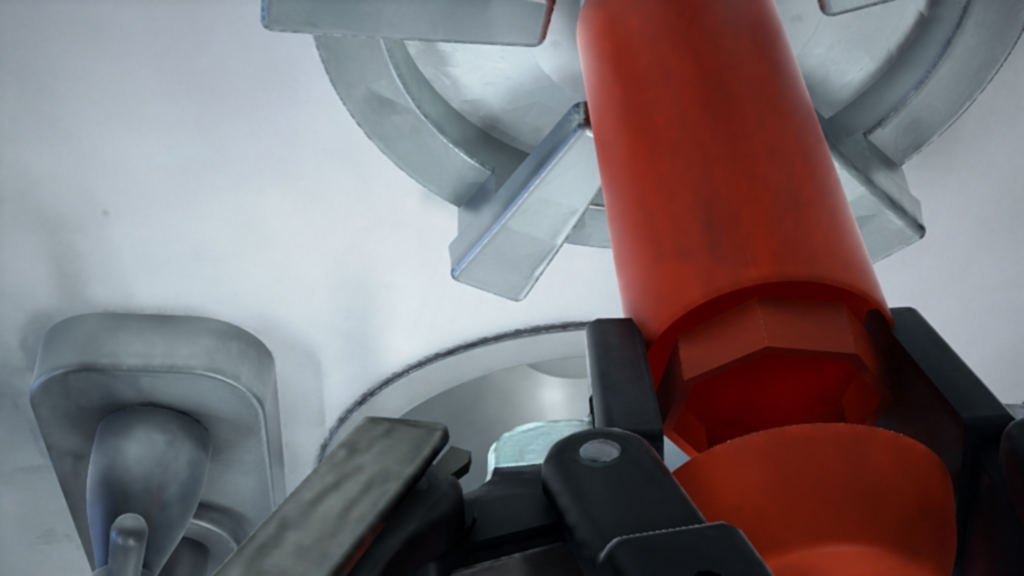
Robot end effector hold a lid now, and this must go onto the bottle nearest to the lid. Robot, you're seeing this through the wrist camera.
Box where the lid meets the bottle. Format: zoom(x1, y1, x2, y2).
zoom(484, 36, 1024, 576)
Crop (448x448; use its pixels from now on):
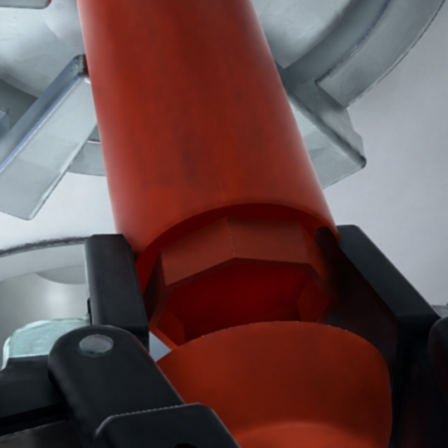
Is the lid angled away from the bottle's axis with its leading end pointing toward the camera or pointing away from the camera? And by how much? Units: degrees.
away, 0.8°
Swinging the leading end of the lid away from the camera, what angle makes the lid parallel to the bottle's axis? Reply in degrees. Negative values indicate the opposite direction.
-0.8
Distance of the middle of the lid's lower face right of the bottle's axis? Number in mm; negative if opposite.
-0.1
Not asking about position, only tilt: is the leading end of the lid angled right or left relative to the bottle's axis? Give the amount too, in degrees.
right, 0.4°
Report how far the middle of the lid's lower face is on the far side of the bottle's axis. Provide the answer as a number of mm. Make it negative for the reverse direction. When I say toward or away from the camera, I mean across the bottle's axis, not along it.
-5.2
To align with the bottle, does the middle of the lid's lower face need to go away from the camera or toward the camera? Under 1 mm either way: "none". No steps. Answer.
away
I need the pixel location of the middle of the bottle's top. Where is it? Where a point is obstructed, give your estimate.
x=242, y=314
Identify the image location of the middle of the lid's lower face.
x=257, y=392
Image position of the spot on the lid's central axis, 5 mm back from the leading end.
x=263, y=424
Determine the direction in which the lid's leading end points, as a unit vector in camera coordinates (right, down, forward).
[-0.01, -0.75, 0.66]
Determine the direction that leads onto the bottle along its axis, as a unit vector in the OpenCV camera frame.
[-0.02, -0.76, 0.65]
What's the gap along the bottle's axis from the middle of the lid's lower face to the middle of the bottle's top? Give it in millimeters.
16.6 mm
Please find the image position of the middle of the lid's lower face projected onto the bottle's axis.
x=261, y=410
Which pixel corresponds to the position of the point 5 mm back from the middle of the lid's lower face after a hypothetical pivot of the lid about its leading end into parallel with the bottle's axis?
x=263, y=424
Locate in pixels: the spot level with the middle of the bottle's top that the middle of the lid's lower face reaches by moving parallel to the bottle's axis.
x=238, y=295
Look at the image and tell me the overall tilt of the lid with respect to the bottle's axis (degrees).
0.9°
